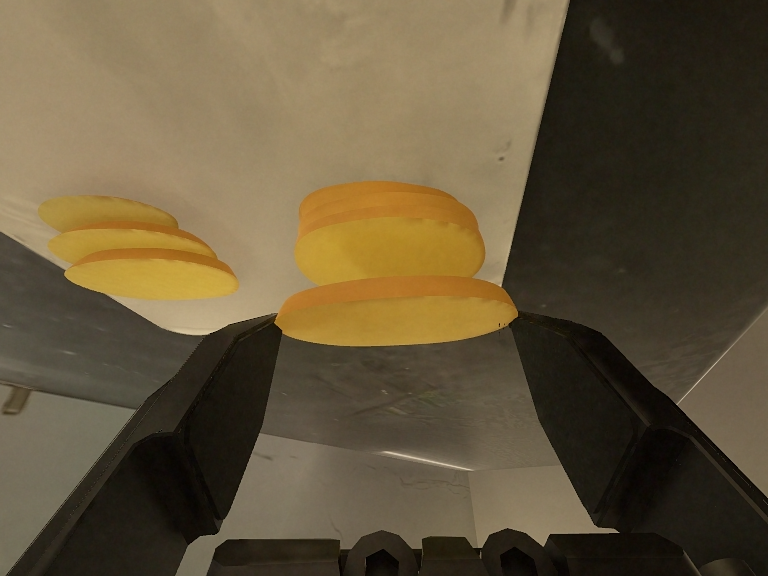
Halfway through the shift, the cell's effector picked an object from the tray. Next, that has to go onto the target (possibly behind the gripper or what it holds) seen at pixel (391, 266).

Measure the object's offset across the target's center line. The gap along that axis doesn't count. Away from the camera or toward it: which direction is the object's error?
Toward the camera.

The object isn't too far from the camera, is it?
No, it isn't.

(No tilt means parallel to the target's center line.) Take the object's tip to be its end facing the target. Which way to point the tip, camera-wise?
Away from the camera.

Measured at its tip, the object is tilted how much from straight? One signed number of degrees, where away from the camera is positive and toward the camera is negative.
-10°

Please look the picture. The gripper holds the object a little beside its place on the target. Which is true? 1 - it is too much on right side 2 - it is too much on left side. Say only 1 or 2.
1

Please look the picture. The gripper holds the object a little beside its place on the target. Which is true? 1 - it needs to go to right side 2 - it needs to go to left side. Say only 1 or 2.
2
